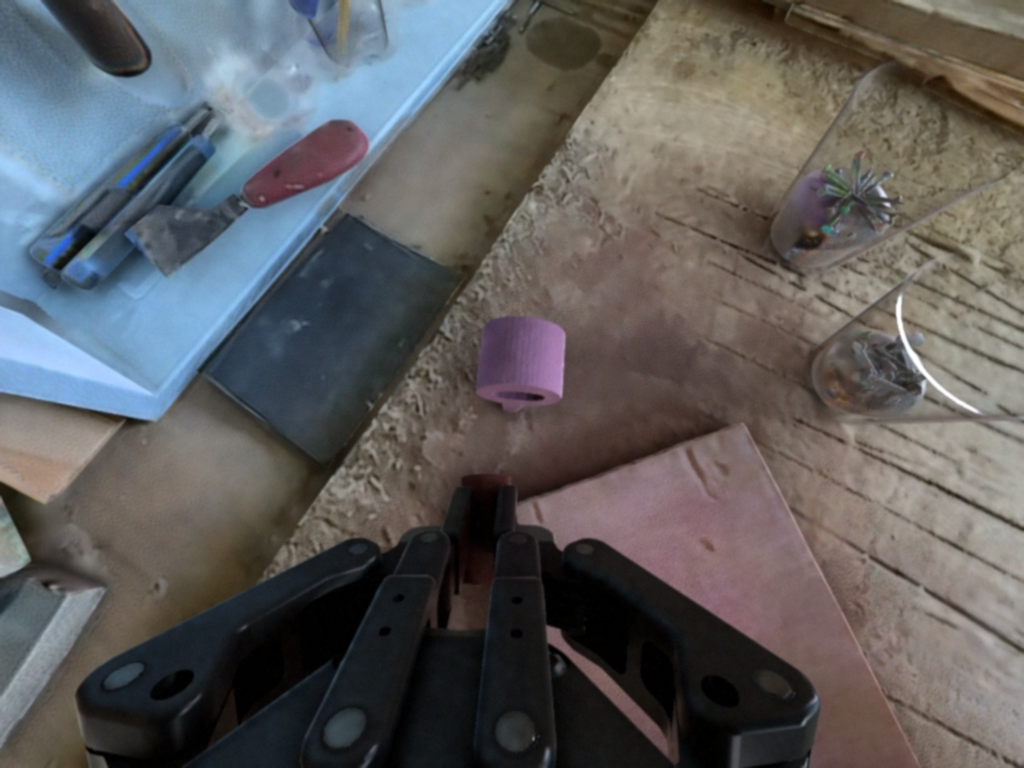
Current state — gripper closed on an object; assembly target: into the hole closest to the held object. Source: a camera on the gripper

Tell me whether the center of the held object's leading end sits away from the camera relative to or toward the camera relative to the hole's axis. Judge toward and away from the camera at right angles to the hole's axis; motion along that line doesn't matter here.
toward
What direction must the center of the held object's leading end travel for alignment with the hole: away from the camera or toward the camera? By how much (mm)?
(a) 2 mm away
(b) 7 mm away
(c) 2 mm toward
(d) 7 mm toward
b
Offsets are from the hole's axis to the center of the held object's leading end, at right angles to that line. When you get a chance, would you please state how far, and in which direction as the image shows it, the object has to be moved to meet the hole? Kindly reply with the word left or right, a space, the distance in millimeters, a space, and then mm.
right 11 mm
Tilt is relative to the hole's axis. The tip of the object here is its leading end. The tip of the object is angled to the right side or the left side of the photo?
It is angled to the left side.
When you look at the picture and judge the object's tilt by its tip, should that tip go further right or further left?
The tip should go further right.
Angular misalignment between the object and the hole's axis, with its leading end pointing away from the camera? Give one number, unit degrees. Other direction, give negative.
3
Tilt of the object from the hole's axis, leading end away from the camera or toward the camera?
away
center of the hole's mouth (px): [518, 396]
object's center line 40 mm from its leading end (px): [483, 583]
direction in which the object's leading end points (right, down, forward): [0.00, -0.95, 0.32]
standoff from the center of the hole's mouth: 36 mm
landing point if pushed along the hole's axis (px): [494, 390]
